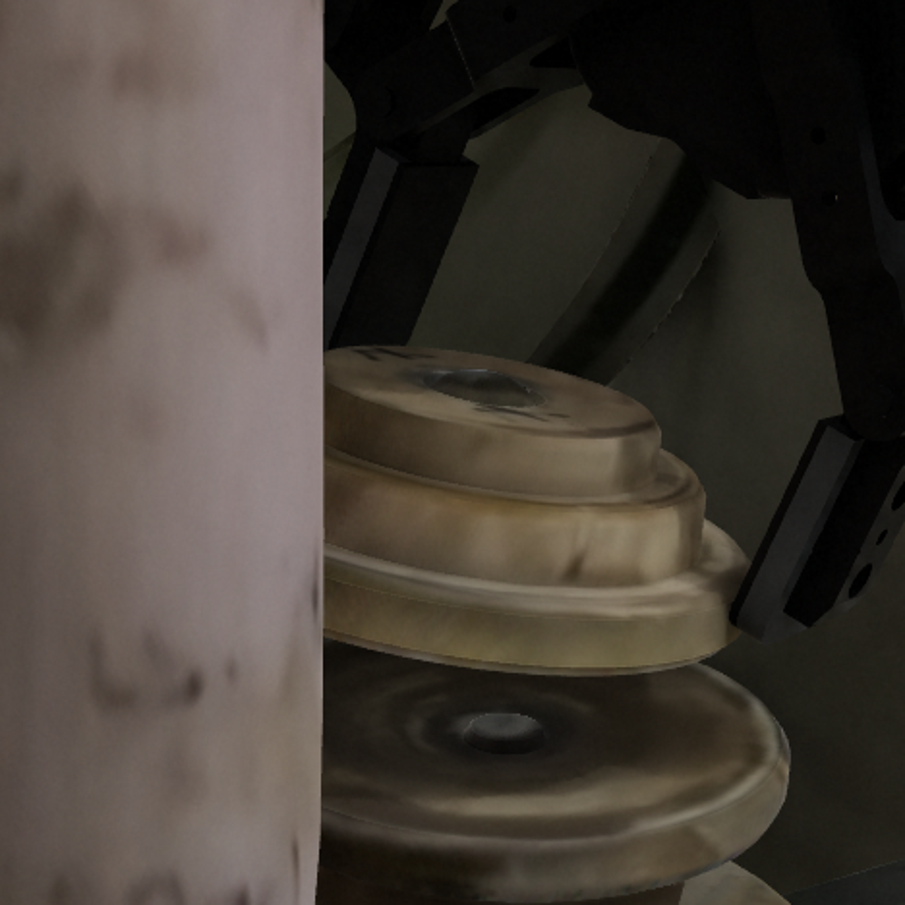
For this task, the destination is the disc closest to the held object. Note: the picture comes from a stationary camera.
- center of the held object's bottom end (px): [457, 576]
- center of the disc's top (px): [506, 720]
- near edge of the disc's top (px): [504, 841]
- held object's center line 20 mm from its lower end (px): [476, 460]
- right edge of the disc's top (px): [787, 733]
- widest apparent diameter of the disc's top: 567 px
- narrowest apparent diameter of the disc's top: 216 px
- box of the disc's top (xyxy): [221, 623, 788, 839]
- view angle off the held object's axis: 74°
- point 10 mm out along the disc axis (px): [509, 664]
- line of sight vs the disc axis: 68°
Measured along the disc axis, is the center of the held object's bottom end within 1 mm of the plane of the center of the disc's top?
no
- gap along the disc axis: 22.3 mm
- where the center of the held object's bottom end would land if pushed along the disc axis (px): [452, 702]
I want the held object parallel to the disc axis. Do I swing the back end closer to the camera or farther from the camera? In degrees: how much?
3° closer
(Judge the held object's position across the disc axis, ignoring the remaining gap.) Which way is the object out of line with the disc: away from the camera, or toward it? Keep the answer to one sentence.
It is out of line away from the camera.
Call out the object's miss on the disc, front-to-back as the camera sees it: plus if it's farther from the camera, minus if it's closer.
+7.0 mm
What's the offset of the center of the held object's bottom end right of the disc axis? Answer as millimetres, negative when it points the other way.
-9.2
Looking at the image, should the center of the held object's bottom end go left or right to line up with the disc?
right
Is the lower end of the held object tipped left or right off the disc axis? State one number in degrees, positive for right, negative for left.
-6
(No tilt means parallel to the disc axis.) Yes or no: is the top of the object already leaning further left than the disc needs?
no
